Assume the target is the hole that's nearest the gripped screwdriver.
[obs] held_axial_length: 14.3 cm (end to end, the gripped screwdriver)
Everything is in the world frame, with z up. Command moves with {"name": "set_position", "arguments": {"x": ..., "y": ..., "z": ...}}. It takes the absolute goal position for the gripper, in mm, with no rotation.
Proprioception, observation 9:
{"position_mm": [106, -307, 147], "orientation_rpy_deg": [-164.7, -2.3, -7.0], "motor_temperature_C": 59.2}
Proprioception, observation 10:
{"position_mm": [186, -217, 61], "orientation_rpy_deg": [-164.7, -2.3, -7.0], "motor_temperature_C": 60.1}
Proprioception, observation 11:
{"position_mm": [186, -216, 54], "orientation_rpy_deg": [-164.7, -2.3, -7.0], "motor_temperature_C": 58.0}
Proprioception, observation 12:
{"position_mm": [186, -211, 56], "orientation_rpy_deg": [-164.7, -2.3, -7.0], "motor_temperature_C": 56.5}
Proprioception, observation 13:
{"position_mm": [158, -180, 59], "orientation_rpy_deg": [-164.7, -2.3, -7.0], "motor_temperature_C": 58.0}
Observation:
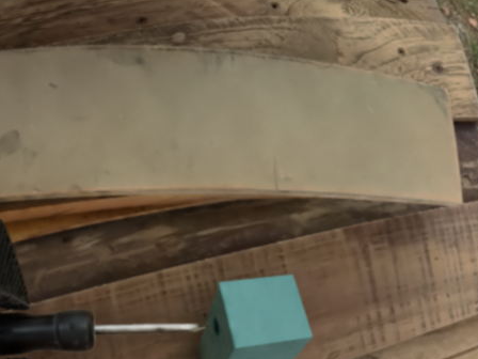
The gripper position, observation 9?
[106, -307, 147]
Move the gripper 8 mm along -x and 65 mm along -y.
{"name": "set_position", "arguments": {"x": 150, "y": -245, "z": 59}}
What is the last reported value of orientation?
[-164.7, -2.3, -7.0]
